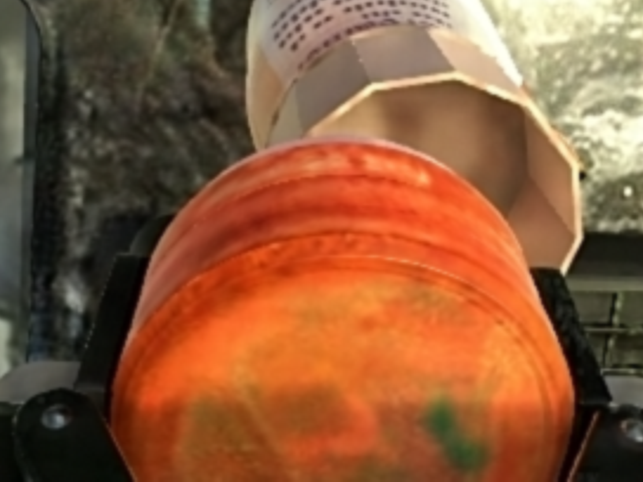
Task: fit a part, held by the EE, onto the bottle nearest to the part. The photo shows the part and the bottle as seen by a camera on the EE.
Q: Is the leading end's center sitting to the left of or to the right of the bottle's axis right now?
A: Left

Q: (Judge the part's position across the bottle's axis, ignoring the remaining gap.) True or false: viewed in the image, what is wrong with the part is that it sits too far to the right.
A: False

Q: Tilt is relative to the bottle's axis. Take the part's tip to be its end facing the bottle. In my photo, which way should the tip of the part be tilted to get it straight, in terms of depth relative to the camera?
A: Away from the camera

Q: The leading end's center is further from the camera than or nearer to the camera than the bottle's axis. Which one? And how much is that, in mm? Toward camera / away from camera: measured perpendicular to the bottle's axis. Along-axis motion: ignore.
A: 1 mm further

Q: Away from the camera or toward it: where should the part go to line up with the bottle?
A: Toward it

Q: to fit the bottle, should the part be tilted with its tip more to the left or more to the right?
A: left

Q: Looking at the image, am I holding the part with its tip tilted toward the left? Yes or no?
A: No

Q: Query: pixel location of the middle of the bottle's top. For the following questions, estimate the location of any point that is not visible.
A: x=429, y=224

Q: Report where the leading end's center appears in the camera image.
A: x=336, y=288

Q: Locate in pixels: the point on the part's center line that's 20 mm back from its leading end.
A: x=339, y=361

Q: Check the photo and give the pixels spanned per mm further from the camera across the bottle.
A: 4.5

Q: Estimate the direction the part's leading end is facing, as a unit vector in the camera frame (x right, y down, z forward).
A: [-0.03, -0.37, 0.93]

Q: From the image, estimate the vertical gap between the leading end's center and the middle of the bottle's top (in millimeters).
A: 12

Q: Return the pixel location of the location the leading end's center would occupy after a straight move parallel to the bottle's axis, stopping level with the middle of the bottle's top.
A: x=330, y=258

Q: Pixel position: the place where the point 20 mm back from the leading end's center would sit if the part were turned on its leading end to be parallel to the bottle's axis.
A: x=346, y=347
